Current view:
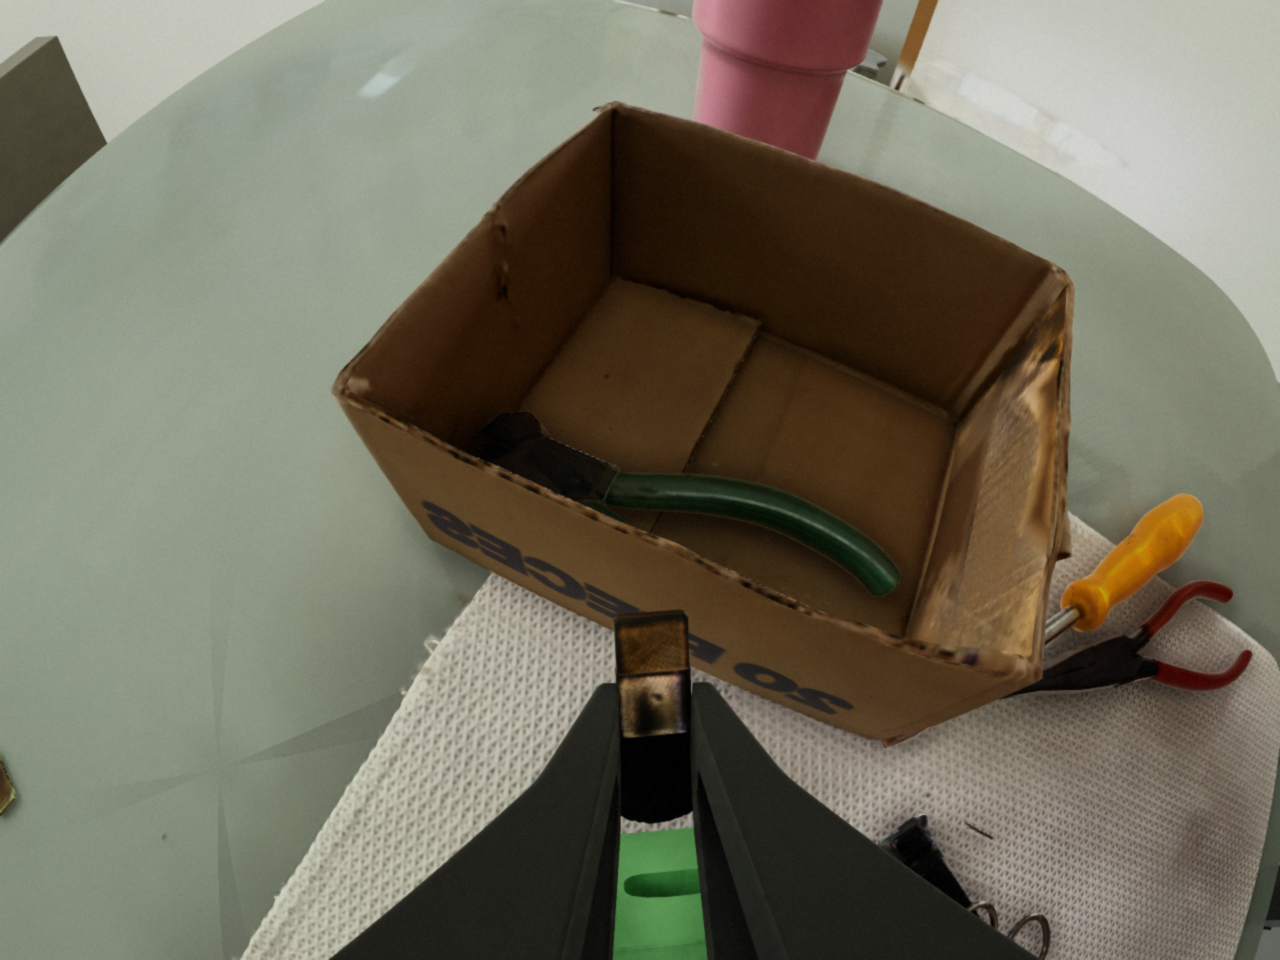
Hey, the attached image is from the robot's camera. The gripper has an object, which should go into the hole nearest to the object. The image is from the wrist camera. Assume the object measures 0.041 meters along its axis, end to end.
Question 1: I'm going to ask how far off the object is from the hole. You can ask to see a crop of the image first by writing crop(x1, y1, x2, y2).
crop(330, 470, 820, 960)
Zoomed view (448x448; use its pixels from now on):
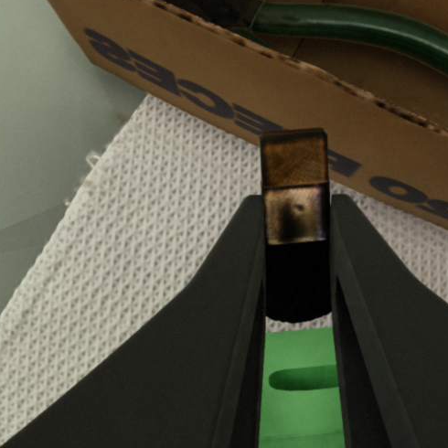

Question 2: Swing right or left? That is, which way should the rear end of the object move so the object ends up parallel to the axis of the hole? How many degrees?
1.4° right

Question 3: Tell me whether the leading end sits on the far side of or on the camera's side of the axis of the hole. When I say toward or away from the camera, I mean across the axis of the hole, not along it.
Camera's side

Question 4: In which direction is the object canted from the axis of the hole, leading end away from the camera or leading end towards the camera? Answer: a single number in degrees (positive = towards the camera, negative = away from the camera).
-0.4
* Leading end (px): (300,317)
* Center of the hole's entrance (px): (317,377)
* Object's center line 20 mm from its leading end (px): (297,235)
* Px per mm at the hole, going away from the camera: 2.8
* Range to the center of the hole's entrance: 14.6 cm
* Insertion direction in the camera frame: [0.02, 0.99, 0.13]
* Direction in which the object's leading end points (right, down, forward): [0.04, 0.99, 0.14]

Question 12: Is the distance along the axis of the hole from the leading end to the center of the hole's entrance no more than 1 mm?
No
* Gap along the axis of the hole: 26 mm
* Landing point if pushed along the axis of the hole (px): (301,403)
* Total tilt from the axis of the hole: 1.5°
